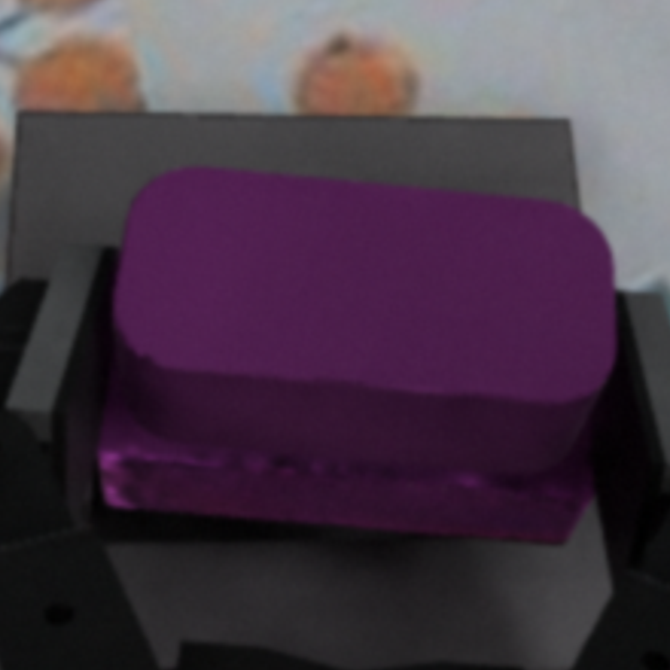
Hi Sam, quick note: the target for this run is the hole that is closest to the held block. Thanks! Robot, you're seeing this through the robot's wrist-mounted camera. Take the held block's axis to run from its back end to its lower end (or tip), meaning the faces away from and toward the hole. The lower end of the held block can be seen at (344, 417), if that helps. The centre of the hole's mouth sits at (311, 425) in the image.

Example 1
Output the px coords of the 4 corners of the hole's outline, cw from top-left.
(93, 318), (515, 318), (536, 536), (84, 544)
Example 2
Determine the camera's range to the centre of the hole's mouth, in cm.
23.2 cm
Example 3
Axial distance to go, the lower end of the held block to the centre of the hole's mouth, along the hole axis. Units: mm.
14 mm
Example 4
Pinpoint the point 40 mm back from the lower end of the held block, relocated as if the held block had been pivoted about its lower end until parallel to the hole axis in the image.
(377, 316)
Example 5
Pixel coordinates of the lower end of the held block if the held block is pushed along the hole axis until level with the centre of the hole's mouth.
(335, 445)
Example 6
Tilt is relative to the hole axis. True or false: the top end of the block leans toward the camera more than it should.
False
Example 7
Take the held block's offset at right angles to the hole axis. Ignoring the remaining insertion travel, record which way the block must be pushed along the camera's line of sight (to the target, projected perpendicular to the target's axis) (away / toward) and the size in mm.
Away, 2 mm
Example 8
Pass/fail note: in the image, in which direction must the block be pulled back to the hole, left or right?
Left
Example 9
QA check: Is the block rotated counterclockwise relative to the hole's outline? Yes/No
No
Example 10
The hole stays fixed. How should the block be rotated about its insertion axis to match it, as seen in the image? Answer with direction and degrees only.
counterclockwise 7 degrees
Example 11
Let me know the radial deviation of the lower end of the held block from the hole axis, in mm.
5 mm
